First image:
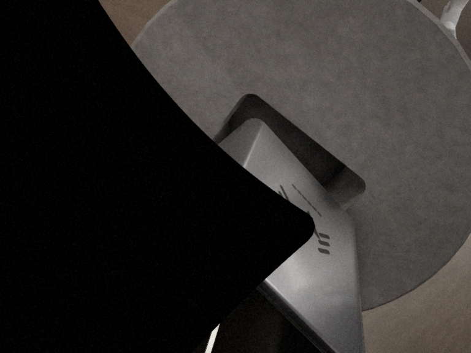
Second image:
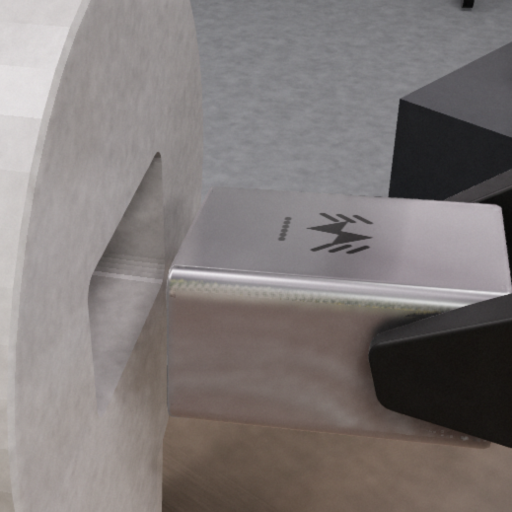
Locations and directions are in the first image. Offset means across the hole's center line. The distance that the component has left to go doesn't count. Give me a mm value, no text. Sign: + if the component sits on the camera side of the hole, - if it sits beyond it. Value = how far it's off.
-3.2
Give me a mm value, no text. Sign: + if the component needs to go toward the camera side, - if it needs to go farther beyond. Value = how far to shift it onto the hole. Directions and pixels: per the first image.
3.2
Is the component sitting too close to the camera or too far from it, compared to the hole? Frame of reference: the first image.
Too far
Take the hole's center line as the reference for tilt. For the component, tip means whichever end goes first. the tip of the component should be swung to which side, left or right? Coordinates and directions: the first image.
right
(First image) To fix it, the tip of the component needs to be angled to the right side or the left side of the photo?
It needs to be angled to the right side.
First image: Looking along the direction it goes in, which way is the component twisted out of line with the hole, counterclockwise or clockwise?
It's twisted 11° clockwise out of line.
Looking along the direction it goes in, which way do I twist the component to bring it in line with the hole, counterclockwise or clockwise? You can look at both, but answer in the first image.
Twist it 11° counterclockwise.
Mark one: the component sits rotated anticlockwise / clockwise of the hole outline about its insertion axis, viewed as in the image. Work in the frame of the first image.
clockwise
